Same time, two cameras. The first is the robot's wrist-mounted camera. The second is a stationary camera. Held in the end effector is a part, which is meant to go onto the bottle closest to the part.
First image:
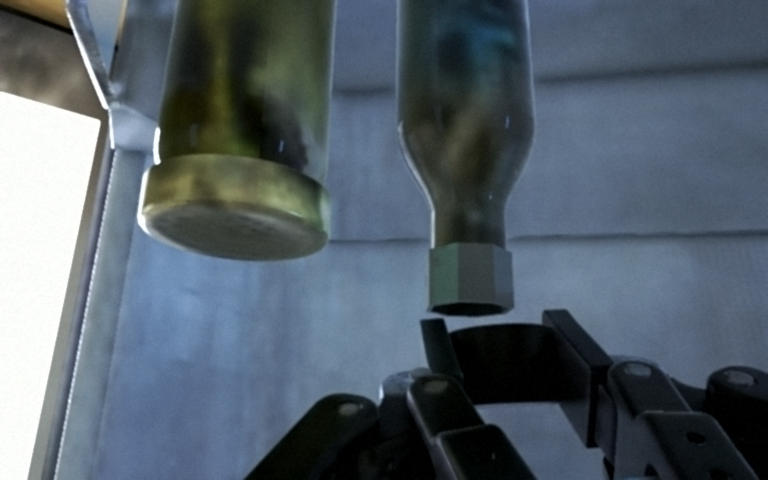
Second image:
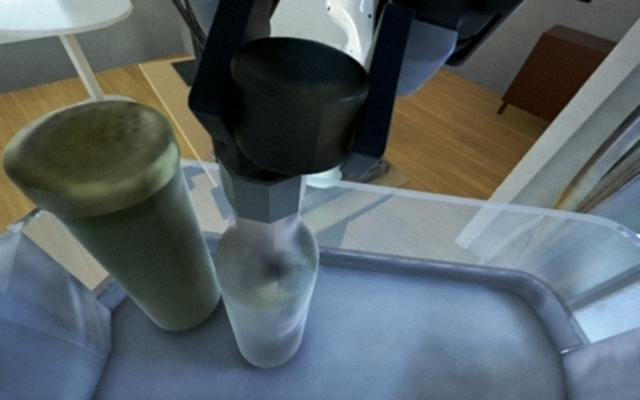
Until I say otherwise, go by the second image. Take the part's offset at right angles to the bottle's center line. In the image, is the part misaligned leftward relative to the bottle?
No
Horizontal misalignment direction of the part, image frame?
right
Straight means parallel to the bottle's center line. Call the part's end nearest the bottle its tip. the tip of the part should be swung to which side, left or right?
right
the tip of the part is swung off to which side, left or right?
left
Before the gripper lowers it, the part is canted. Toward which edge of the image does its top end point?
Right
